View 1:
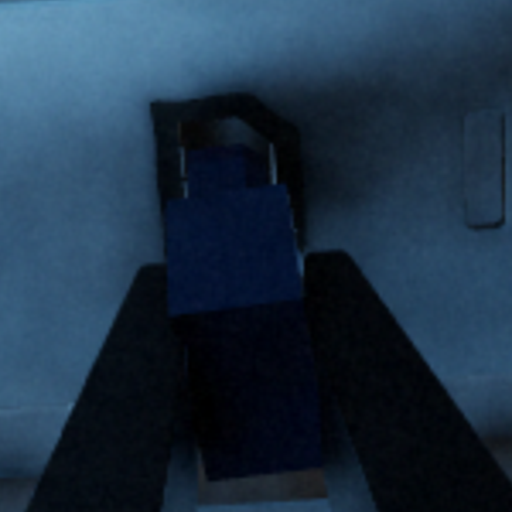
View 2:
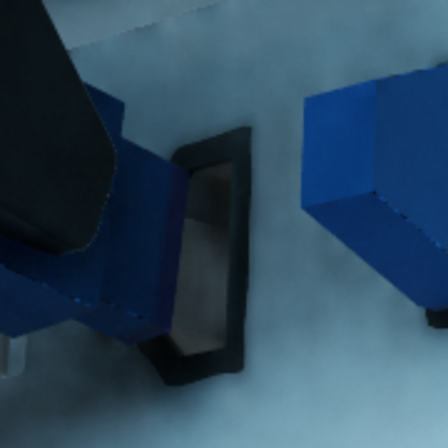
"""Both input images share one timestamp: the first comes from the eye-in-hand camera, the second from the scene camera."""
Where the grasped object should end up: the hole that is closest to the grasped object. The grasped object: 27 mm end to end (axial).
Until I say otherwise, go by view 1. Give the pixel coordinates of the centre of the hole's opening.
(231, 195)

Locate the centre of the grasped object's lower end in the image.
(235, 208)

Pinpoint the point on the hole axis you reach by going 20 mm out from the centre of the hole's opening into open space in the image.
(240, 294)

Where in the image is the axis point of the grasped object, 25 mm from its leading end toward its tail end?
(251, 380)

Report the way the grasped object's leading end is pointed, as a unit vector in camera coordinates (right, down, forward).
[0.03, -0.52, 0.85]

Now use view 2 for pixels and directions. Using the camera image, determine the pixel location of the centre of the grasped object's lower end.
(152, 260)

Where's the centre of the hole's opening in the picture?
(193, 259)

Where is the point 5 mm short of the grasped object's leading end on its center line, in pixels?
(113, 241)

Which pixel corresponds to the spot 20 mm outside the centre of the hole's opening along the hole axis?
(29, 217)

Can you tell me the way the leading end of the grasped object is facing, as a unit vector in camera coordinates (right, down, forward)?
[0.69, 0.38, 0.61]

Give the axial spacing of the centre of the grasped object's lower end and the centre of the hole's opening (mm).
5 mm

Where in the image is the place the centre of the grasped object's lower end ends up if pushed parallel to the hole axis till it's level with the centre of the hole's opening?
(190, 270)

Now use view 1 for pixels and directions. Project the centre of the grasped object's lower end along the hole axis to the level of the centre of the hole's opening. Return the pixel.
(233, 187)

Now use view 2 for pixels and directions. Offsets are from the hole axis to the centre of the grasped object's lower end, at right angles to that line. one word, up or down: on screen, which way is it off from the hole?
down

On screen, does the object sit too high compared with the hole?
No

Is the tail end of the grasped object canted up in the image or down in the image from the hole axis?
up

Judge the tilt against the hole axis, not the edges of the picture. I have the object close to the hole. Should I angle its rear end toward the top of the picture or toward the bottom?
Bottom

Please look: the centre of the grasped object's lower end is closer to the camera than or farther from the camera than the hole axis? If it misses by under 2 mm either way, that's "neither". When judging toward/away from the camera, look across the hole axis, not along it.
neither
